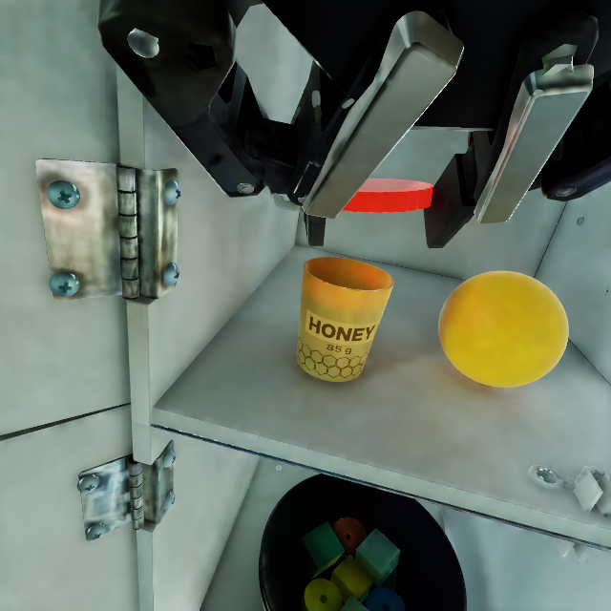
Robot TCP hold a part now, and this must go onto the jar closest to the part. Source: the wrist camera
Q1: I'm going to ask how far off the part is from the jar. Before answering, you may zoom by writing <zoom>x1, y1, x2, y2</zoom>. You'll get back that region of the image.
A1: <zoom>270, 170, 460, 360</zoom>
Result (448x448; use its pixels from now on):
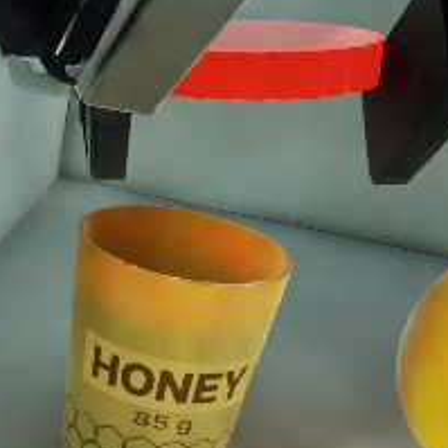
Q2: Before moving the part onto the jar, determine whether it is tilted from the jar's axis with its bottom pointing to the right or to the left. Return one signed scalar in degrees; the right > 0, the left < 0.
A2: 9
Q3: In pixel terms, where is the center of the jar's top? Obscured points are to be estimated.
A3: (184, 241)
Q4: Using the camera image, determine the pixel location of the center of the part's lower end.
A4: (241, 76)
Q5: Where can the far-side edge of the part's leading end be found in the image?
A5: (244, 57)
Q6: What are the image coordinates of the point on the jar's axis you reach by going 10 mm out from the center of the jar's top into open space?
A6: (194, 195)
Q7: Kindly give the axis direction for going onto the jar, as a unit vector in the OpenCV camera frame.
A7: [-0.15, 0.89, 0.42]
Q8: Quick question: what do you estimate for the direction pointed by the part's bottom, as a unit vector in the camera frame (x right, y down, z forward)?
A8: [0.01, 0.91, 0.41]
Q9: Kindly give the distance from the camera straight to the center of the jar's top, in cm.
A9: 19.1 cm
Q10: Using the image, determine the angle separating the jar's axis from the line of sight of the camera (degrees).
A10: 71 deg
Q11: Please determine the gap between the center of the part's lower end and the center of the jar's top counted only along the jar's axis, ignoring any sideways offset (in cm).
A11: 3.5 cm
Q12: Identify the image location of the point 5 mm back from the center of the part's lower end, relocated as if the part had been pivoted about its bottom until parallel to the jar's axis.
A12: (248, 49)
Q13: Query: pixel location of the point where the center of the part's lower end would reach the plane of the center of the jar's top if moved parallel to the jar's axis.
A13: (202, 251)
